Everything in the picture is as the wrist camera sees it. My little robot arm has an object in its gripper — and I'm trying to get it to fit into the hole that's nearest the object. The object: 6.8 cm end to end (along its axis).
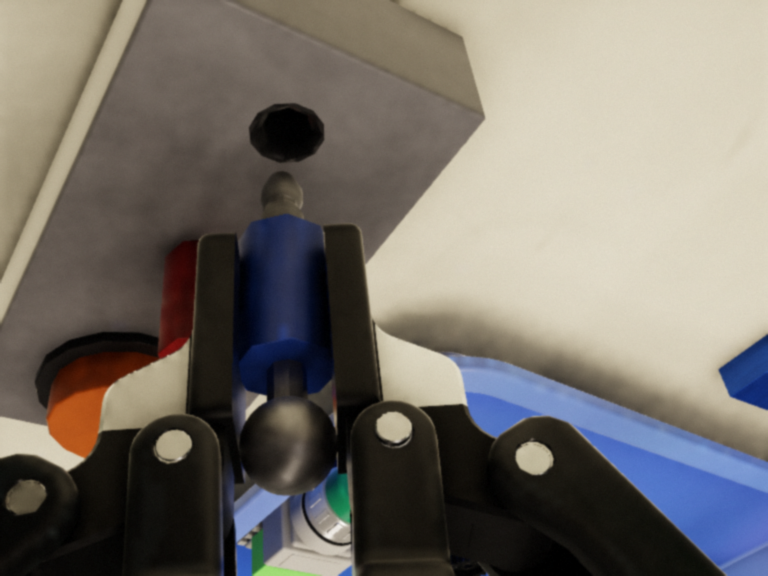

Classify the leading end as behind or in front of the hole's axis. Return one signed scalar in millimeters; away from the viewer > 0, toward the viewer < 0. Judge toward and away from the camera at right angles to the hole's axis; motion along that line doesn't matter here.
+2.4

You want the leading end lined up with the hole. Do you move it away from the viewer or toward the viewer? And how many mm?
toward, 2.4 mm

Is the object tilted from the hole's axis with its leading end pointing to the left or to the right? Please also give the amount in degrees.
right, 1°

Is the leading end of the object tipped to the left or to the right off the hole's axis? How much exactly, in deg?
right, 1°

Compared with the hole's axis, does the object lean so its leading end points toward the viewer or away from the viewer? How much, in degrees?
0°

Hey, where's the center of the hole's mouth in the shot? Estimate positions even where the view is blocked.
(287, 133)

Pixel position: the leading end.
(281, 179)

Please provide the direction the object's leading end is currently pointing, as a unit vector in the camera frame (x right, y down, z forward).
[-0.09, -0.75, 0.65]

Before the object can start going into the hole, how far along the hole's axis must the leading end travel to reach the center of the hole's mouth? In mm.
11.2 mm

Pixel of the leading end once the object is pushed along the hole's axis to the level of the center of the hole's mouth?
(279, 143)
